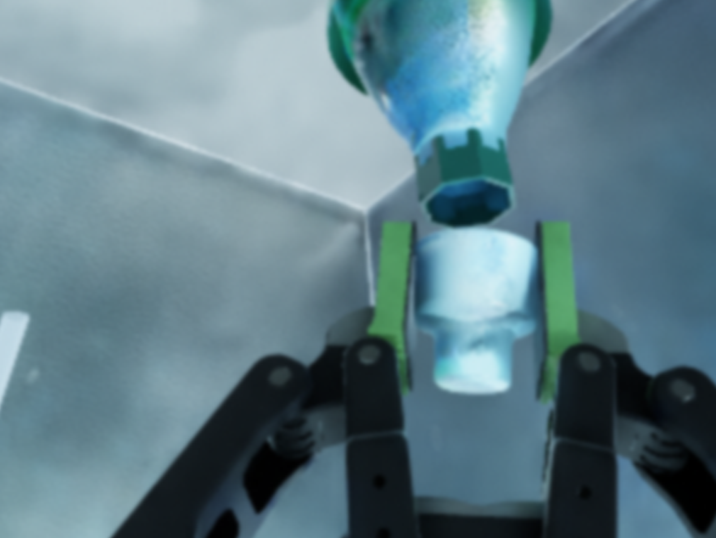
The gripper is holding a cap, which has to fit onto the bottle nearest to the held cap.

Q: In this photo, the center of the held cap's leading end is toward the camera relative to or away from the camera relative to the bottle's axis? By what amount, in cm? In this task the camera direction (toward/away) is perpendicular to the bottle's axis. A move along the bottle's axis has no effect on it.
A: 0.2 cm toward
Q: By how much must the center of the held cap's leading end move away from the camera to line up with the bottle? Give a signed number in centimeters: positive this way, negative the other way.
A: 0.2
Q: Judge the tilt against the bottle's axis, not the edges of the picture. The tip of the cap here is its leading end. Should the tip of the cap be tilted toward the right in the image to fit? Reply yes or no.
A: no
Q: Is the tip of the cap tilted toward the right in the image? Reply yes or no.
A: yes
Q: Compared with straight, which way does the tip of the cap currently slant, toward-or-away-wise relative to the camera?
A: Toward the camera
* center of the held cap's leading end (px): (475, 251)
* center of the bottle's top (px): (468, 205)
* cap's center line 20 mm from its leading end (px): (473, 323)
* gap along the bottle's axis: 1.6 cm
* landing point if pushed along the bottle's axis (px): (467, 202)
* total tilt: 11.2°
